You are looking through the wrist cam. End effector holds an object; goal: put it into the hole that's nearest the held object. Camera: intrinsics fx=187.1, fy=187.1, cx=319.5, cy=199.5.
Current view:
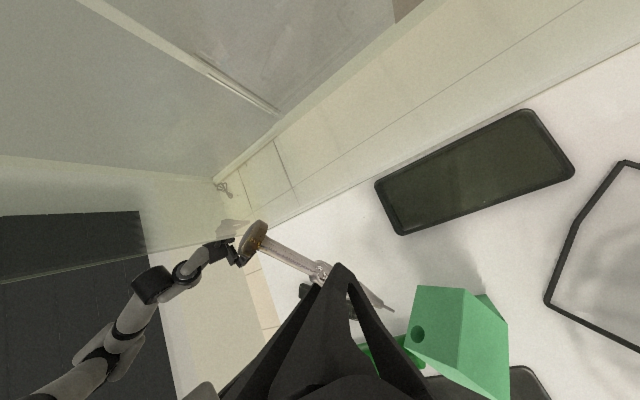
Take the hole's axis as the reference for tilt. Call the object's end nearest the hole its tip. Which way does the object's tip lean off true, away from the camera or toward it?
Away

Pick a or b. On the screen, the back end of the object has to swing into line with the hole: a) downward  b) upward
b

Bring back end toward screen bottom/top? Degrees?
Toward screen top, 6°

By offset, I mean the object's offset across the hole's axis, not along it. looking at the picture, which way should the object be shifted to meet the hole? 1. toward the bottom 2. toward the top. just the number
1
